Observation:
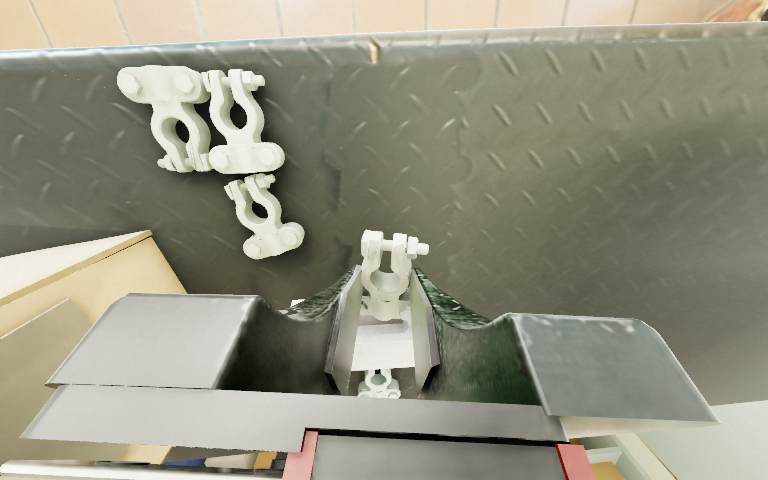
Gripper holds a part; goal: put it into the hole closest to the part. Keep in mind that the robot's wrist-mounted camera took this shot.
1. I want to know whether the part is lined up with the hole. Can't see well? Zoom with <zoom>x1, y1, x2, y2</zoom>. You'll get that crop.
<zoom>310, 220, 470, 380</zoom>
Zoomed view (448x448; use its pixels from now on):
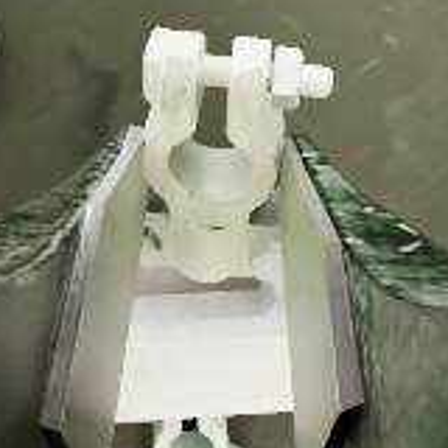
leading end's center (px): (207, 253)
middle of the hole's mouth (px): (177, 287)
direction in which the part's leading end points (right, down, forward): [-0.03, 0.79, 0.62]
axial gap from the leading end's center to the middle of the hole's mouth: 15 mm
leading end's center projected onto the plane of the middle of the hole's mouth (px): (207, 291)
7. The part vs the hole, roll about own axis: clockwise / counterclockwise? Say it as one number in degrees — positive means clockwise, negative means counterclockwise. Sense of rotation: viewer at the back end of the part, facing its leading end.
11.6
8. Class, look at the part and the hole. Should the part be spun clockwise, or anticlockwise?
anticlockwise
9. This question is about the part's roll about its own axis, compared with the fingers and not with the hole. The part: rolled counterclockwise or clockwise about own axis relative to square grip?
clockwise
